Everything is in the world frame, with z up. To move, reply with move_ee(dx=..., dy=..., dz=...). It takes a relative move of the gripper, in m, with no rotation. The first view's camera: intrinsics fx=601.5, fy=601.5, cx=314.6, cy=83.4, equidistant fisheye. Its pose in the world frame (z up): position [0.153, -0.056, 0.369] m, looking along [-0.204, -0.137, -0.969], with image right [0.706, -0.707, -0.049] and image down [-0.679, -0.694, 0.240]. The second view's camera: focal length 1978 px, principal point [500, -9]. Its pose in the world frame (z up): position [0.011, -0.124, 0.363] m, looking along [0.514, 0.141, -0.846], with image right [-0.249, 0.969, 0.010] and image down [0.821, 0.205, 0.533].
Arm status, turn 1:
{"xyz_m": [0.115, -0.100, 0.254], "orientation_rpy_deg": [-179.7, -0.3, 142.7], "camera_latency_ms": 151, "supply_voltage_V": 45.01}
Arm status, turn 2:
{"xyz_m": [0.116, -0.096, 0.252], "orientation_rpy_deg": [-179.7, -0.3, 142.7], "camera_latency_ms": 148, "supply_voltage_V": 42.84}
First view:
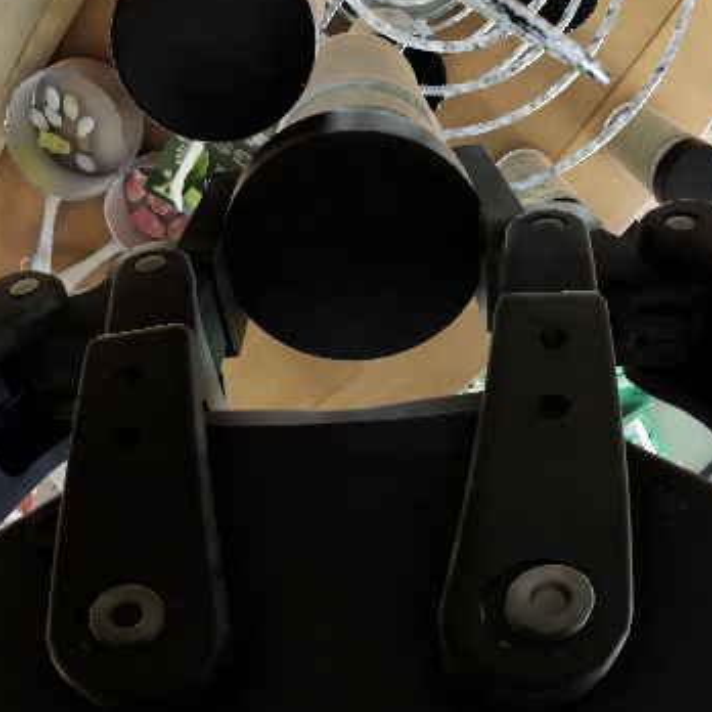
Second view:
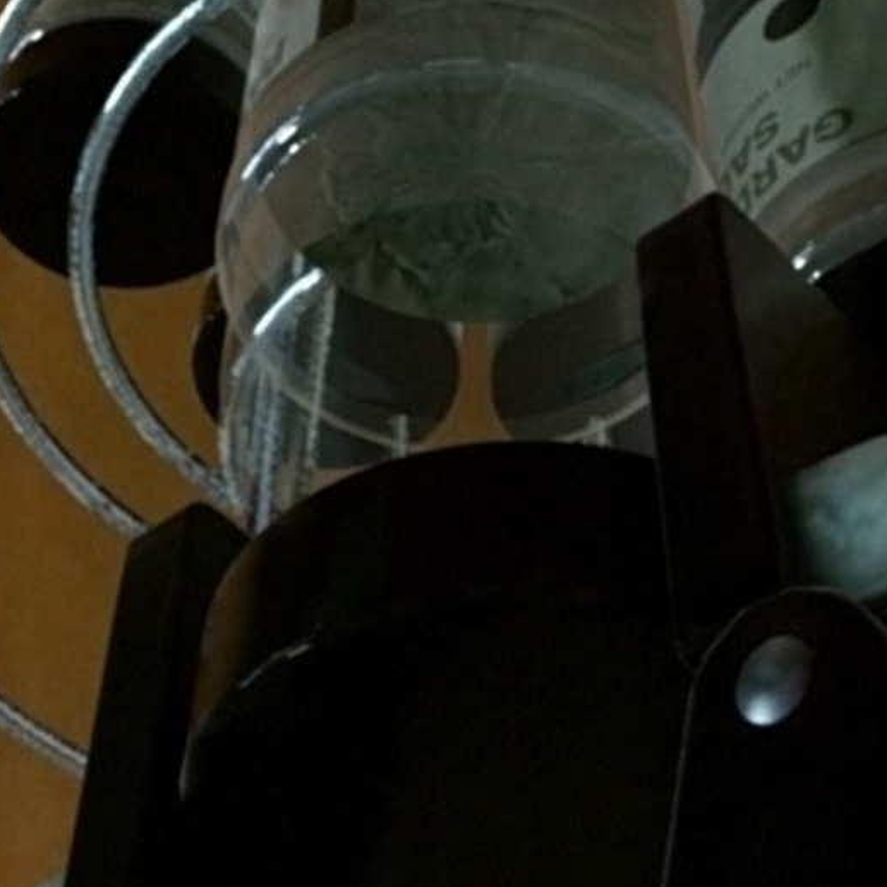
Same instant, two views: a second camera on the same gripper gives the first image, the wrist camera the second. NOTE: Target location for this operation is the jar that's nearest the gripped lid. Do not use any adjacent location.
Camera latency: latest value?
148 ms

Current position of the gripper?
[0.116, -0.096, 0.252]

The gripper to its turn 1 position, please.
move_ee(dx=-0.001, dy=-0.004, dz=0.002)

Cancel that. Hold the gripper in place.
move_ee(dx=0.000, dy=0.000, dz=0.000)

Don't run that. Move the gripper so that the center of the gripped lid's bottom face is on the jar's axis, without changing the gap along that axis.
move_ee(dx=-0.001, dy=-0.004, dz=0.000)
